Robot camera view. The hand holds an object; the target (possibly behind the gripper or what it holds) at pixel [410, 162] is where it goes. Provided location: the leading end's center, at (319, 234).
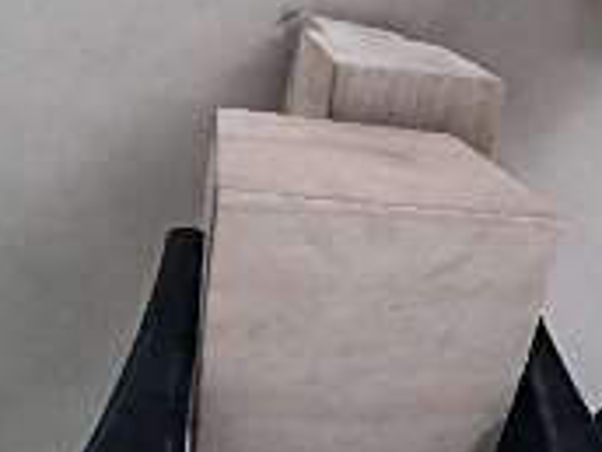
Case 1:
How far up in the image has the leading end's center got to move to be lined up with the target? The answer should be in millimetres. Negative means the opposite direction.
14
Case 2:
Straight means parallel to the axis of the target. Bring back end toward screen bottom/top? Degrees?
Toward screen bottom, 5.4°
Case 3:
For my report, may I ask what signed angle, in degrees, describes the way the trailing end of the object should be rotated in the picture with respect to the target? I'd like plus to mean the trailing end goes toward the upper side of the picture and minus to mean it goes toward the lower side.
-5.4°
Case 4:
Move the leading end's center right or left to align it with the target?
right
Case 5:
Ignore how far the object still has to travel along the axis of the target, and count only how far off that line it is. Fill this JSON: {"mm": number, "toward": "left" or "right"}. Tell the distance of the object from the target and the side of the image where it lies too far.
{"mm": 26, "toward": "left"}
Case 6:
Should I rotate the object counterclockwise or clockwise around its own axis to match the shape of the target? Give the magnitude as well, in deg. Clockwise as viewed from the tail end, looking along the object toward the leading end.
counterclockwise, 1.6°
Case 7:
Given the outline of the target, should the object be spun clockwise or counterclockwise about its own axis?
counterclockwise
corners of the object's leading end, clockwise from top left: (214, 104), (452, 134), (408, 338), (192, 326)
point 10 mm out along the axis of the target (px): (422, 177)
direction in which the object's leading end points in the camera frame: [-0.21, -0.24, 0.95]
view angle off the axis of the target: 29.4°
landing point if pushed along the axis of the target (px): (314, 222)
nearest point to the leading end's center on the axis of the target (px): (418, 172)
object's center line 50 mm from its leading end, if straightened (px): (373, 353)
